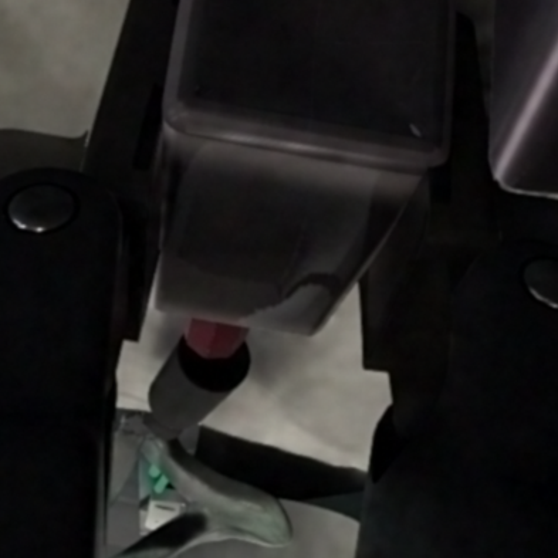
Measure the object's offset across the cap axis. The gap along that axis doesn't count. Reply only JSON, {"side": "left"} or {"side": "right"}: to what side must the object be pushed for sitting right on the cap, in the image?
{"side": "right"}

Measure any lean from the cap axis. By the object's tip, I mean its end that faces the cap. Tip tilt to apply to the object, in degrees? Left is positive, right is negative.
+9°
